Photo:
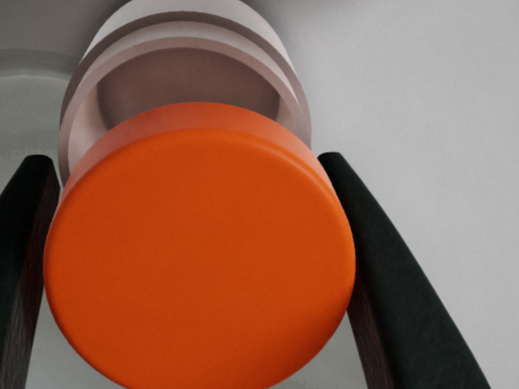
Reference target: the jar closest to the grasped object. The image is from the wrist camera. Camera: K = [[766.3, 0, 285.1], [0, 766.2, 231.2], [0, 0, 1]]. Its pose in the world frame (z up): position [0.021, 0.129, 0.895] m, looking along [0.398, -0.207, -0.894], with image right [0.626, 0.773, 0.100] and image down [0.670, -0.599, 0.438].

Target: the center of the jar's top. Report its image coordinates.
(186, 163)

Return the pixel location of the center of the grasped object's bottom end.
(201, 237)

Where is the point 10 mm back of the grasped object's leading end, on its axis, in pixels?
(202, 261)

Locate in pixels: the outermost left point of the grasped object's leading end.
(56, 236)

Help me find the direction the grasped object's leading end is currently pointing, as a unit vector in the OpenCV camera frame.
[-0.12, -0.43, 0.89]

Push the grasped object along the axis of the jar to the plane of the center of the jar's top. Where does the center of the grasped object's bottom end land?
(201, 216)

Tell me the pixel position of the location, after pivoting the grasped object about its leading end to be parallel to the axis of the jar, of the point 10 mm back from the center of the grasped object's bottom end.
(201, 262)

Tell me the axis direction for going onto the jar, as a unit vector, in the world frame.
[0.00, 0.00, -1.00]

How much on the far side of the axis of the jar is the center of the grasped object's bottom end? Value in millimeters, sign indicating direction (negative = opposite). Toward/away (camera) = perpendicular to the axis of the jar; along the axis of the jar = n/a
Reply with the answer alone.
11.6

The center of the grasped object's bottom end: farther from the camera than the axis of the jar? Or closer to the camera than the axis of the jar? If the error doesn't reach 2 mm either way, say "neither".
farther

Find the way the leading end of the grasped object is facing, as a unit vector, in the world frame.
[-0.01, -0.02, -1.00]

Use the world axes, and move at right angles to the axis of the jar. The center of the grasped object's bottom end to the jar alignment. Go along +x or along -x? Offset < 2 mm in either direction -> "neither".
-x

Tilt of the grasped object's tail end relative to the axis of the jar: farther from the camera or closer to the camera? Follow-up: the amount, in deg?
0.3° closer

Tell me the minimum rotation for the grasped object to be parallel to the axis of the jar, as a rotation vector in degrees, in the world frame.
[1, 0, 0]

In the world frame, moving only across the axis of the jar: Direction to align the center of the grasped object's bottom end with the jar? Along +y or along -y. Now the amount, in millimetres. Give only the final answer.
5.6 mm +y
